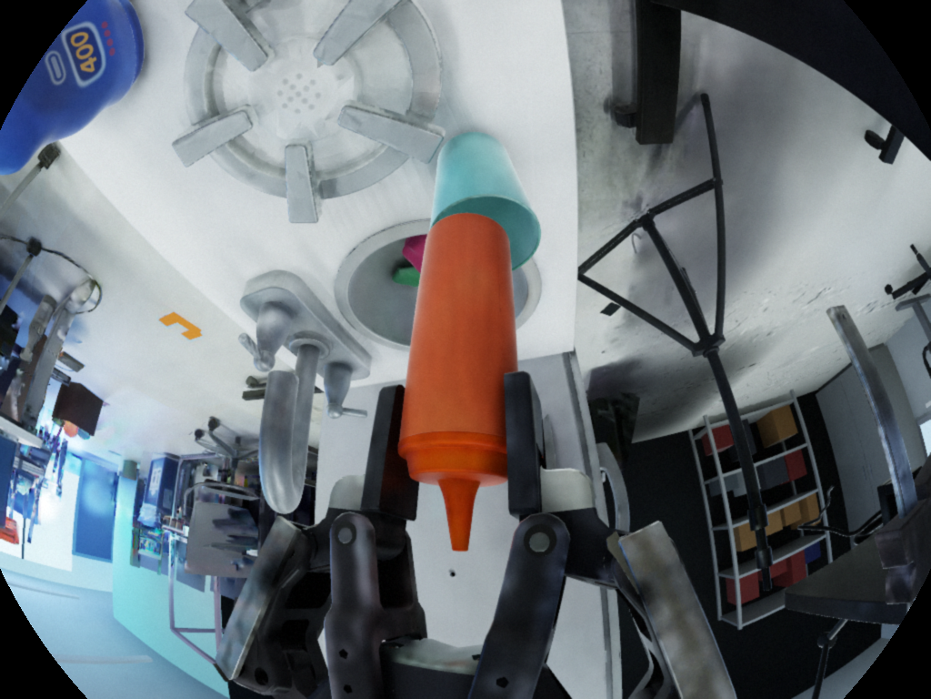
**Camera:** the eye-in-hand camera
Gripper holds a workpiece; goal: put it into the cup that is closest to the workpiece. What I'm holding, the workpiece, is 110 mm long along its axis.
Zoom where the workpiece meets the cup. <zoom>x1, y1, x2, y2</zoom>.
<zoom>190, 40, 730, 580</zoom>
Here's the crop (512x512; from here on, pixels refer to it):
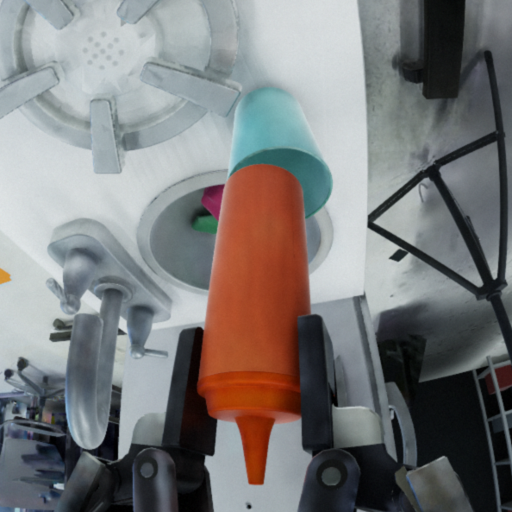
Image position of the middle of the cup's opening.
[280, 190]
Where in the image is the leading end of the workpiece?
[263, 193]
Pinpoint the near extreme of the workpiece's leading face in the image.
[258, 162]
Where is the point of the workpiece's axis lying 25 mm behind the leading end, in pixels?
[261, 238]
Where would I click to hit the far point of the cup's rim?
[283, 224]
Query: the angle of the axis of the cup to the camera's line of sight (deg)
42.2
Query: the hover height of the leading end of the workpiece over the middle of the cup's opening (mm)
4
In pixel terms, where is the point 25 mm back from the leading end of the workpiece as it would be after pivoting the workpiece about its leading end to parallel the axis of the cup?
[267, 238]
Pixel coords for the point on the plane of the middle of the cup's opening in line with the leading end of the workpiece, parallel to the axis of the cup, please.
[262, 187]
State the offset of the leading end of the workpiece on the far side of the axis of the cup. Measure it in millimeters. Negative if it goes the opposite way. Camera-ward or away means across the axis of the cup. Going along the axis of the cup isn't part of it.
-3
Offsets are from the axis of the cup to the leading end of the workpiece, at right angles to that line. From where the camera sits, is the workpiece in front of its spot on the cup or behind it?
in front
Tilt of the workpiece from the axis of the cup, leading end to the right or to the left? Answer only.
right
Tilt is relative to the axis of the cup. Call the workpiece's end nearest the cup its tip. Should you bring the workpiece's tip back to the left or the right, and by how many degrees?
The left, 5.2°
